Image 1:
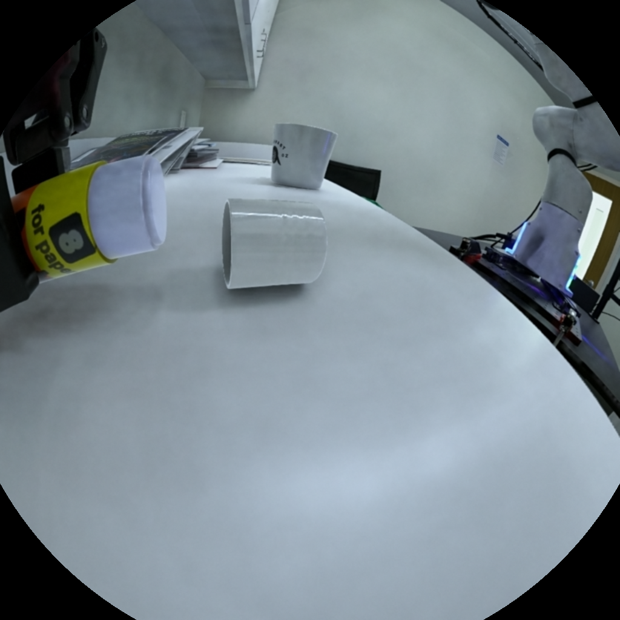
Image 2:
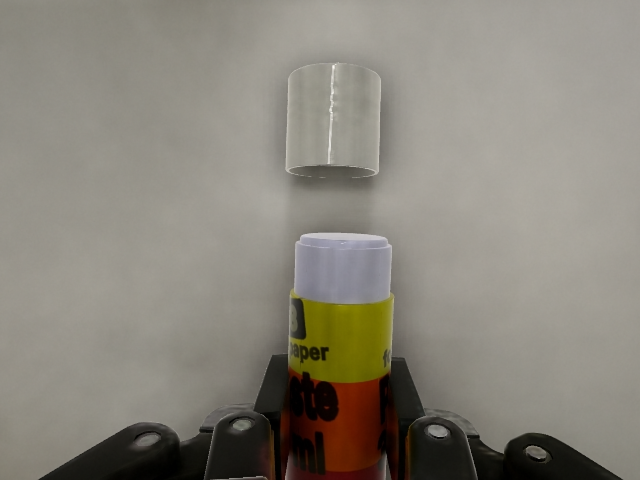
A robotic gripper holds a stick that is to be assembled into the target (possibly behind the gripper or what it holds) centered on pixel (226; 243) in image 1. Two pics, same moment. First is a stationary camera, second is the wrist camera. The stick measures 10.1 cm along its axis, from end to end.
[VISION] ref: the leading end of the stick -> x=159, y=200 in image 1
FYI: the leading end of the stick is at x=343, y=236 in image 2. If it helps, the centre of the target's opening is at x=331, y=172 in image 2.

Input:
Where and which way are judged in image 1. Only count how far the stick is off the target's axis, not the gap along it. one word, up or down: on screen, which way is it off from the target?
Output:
up
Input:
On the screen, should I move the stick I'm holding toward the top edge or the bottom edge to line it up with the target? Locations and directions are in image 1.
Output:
bottom
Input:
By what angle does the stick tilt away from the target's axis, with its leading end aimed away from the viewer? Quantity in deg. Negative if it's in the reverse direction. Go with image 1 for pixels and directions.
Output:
-2
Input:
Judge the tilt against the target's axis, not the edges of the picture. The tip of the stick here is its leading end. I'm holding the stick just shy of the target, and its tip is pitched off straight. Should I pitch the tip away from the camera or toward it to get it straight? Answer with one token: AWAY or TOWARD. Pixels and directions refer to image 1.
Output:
AWAY
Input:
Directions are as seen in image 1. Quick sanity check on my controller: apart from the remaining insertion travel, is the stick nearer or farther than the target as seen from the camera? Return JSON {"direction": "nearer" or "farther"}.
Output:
{"direction": "nearer"}
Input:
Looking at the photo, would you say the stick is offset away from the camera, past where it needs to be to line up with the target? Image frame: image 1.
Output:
No
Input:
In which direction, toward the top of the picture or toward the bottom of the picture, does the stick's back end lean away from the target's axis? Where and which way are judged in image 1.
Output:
down
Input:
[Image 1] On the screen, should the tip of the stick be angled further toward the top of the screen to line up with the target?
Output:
No
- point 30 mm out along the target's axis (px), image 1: x=134, y=250
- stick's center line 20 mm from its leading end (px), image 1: x=96, y=215
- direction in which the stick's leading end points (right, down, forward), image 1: [0.92, -0.17, 0.37]
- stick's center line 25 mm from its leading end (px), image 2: x=340, y=323
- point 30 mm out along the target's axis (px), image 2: x=329, y=267
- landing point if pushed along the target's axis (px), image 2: x=346, y=164
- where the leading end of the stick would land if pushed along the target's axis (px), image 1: x=230, y=197
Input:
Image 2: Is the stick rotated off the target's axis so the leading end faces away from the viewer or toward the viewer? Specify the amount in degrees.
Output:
5° toward
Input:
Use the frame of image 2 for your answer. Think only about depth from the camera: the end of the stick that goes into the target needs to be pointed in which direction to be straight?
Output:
Away from the camera
